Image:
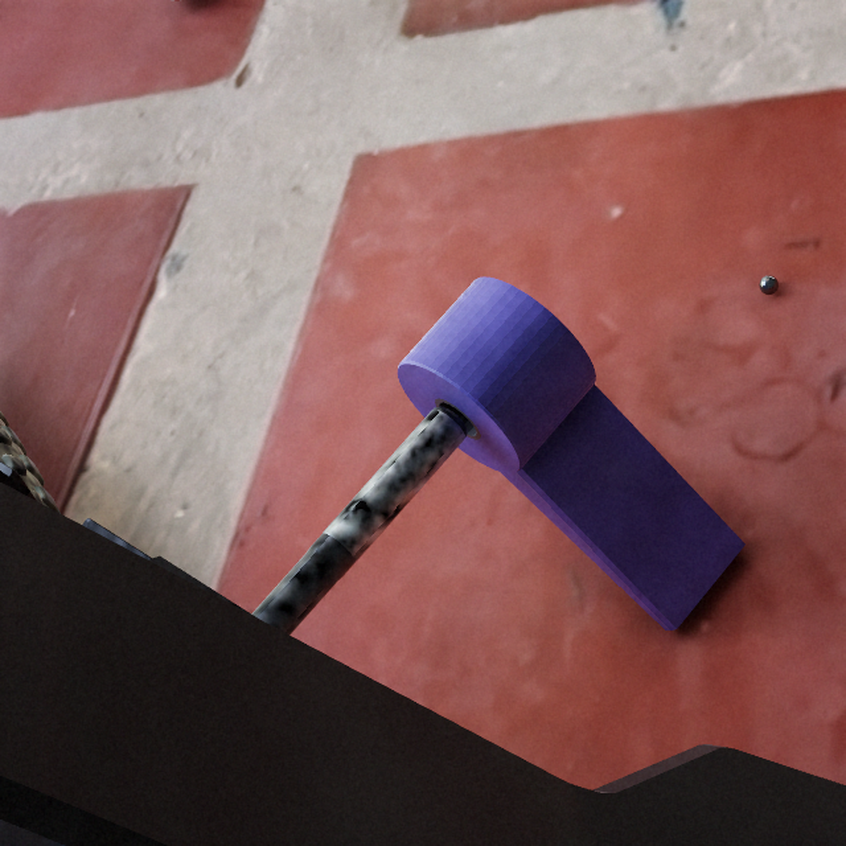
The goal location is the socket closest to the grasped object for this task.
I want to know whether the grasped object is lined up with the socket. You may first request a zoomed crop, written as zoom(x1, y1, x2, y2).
zoom(330, 350, 520, 540)
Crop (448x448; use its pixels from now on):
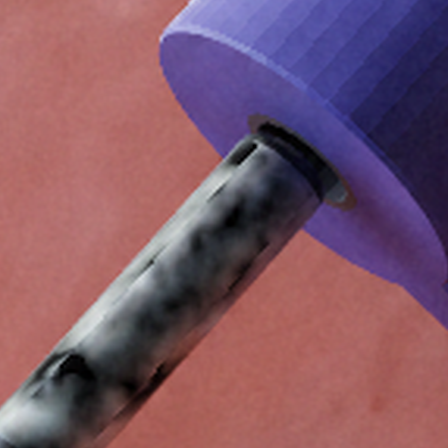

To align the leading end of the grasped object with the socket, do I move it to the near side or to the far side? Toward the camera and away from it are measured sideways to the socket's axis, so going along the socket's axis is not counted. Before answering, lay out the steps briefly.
Leading end at (291, 161), socket at (301, 162)
Gap along the axis ≈ 1.2 mm
Pushed straight in, it lands at (300, 151)
Its miss has a component of 6.6 px to the near side
Scale that way ≈ 3.22 px/mm
Offset = 6.6 / 3.22 = 2.0 mm
Answer: far side

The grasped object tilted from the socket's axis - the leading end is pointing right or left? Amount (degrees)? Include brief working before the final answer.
Leading end at (291, 161)
20 mm back along its center line: (148, 321)
If it were straight, that would be at (148, 322)
The difference has a component of 0.6 px left
At about 11.27 px/mm, that's 0.6 / 11.27 = 0.1 mm
Its tail end leans asin(0.1 / 20) = 0° that way
Answer: 0°
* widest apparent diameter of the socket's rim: 113 px
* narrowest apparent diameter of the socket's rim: 33 px
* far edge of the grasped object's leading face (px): (281, 172)
